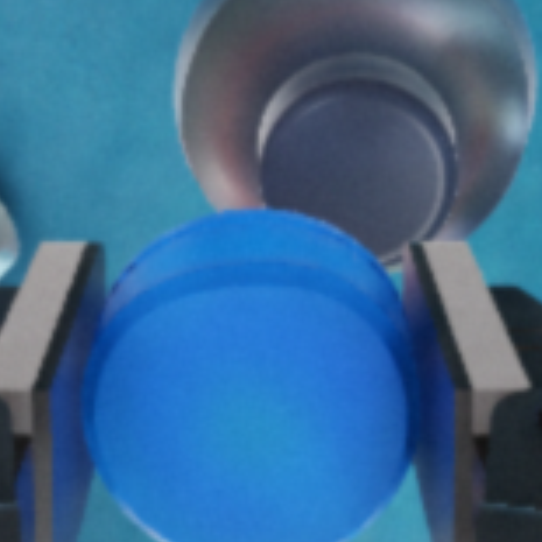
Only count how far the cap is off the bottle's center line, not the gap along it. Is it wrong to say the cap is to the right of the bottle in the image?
Yes

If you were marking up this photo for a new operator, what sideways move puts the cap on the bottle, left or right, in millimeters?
Right, 12.7 mm

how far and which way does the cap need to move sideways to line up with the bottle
12.7 mm right

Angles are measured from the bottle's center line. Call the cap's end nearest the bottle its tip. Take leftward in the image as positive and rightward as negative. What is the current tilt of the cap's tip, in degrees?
3°

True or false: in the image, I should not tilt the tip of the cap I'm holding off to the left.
True

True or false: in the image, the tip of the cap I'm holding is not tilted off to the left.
False

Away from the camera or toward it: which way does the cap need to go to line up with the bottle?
toward
